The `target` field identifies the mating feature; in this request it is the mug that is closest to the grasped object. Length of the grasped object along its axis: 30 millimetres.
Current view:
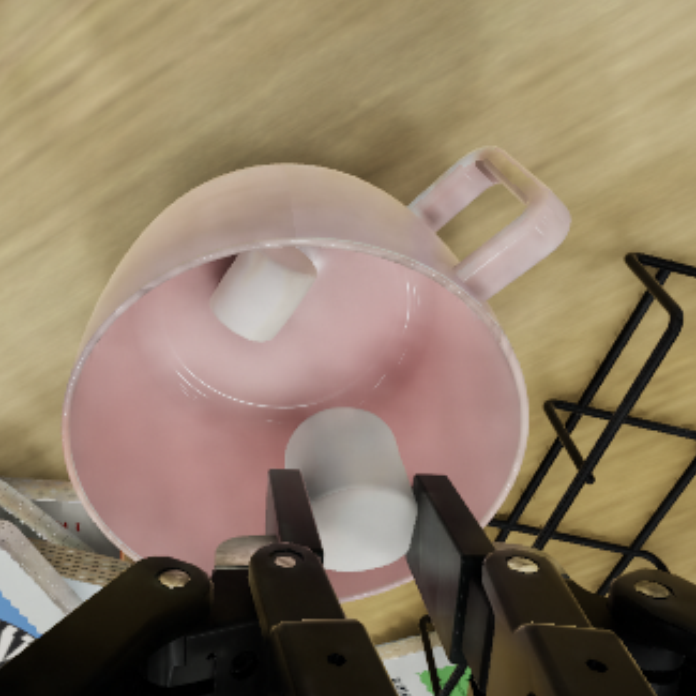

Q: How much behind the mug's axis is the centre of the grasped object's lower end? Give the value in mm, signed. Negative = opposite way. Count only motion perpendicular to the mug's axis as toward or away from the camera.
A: -10
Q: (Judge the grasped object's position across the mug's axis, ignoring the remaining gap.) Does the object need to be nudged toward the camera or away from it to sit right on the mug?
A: Away from it
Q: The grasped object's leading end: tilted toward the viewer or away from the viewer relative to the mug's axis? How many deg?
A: Toward, 1°
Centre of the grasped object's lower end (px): (338,446)
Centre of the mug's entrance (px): (291,443)
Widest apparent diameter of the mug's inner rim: 447 px
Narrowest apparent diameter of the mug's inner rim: 353 px
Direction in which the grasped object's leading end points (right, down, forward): [-0.02, -0.52, 0.86]
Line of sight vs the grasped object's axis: 41°
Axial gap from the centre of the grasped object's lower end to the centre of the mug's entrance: 15 mm
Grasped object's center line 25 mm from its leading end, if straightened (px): (350,517)
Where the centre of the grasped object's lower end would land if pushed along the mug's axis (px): (332,410)
